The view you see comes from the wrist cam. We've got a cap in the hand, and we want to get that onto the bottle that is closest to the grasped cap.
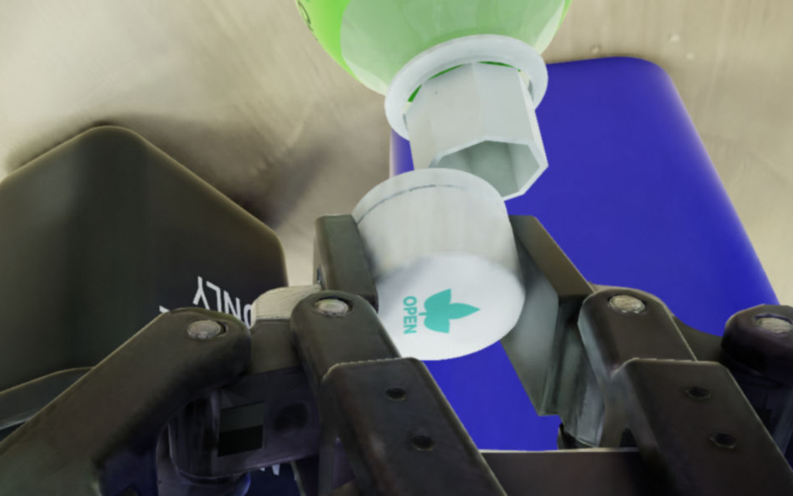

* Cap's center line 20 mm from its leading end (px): [439, 309]
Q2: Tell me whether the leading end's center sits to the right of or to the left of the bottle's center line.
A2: Left
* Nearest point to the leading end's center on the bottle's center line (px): [490, 215]
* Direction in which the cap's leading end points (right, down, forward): [0.00, -0.78, 0.63]
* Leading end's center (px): [426, 226]
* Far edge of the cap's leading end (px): [437, 276]
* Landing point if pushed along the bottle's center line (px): [419, 186]
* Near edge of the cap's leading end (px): [413, 169]
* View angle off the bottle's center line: 56.9°
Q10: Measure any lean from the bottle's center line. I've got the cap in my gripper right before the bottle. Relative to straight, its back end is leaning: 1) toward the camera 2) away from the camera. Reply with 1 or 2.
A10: 1
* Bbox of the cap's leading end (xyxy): [347, 167, 506, 278]
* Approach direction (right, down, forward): [-0.07, -0.89, 0.45]
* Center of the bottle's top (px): [481, 174]
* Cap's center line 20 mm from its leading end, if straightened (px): [442, 322]
